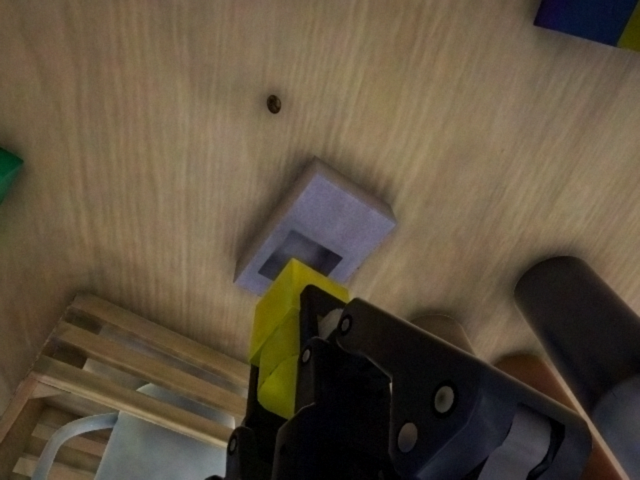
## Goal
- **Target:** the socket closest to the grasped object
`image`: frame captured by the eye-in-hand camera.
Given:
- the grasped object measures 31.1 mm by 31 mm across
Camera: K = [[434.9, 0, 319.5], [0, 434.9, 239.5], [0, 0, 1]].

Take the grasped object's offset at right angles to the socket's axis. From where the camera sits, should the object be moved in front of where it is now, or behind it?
behind
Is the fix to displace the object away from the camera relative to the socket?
Yes
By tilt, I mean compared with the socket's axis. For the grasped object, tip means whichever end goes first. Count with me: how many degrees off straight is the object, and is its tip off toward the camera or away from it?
7 degrees, away from the camera.
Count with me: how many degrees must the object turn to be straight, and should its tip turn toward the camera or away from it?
7 degrees, toward the camera.
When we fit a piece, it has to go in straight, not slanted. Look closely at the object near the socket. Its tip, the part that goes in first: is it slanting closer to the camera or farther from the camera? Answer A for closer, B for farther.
B
